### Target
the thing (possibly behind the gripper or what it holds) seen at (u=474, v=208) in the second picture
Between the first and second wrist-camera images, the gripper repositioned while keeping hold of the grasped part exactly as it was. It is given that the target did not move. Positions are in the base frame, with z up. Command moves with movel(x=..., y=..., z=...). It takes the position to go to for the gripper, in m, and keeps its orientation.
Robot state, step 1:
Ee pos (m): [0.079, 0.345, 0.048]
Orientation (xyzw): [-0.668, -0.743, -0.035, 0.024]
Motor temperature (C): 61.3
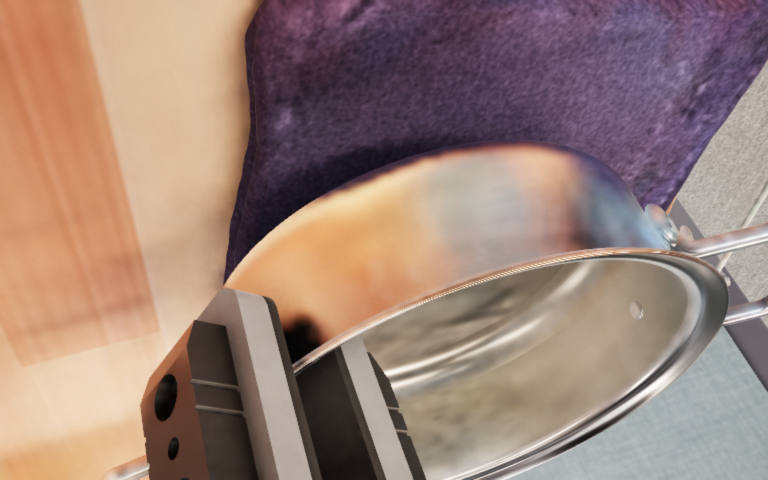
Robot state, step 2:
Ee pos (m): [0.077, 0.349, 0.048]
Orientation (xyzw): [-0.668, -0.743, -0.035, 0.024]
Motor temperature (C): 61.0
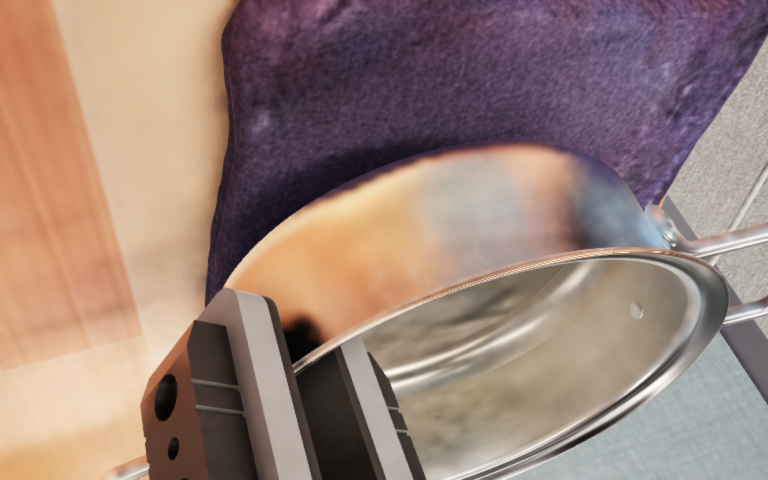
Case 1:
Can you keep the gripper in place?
movel(x=0.077, y=0.349, z=0.048)
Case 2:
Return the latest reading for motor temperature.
61.0 C
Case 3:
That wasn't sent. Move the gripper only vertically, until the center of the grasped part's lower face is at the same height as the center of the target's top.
movel(x=0.077, y=0.349, z=0.036)
